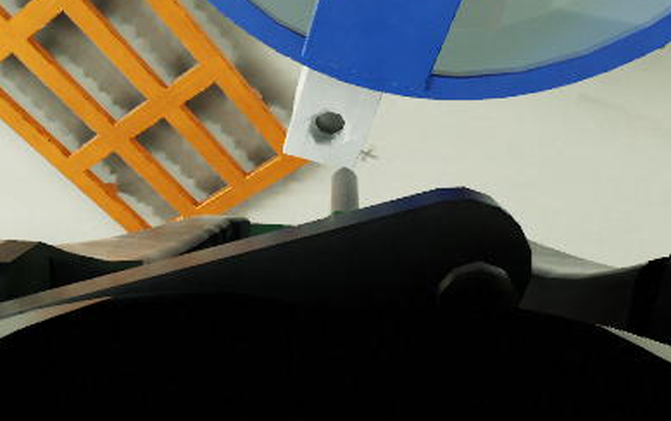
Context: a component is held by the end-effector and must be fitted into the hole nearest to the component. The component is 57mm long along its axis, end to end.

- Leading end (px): [344, 170]
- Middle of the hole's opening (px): [330, 128]
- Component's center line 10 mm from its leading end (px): [344, 191]
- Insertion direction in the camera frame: [0.00, -0.55, 0.83]
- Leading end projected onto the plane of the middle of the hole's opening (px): [344, 152]
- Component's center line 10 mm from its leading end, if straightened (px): [344, 195]
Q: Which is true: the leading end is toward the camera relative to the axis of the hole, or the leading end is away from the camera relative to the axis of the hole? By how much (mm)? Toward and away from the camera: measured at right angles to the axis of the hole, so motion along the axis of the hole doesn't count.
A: 7 mm away
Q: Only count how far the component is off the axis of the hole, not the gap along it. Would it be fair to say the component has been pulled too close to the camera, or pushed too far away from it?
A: pushed
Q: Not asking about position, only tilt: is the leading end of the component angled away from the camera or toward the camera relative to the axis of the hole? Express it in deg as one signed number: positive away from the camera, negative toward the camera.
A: +5
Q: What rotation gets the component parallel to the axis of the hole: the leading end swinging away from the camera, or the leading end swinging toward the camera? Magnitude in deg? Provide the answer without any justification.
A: 5 degrees toward
